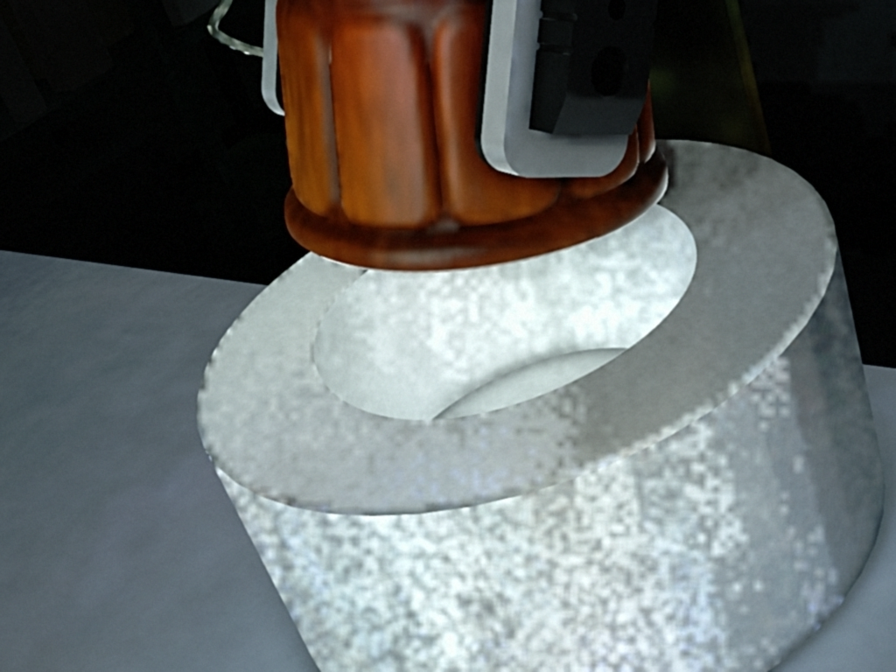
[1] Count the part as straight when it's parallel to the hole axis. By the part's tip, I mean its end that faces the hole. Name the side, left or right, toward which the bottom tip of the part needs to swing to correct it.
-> right
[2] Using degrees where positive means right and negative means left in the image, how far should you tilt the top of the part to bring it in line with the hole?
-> -12°
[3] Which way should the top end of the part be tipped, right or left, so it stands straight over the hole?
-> It should be tipped left.
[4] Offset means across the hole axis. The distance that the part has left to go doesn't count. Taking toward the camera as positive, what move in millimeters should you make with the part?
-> 8 mm
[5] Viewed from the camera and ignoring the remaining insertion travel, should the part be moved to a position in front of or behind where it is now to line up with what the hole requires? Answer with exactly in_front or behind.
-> in_front
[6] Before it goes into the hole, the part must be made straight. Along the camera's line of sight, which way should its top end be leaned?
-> Toward the camera
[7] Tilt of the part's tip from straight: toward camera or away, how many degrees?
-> Toward, 5°
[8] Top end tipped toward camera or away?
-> away
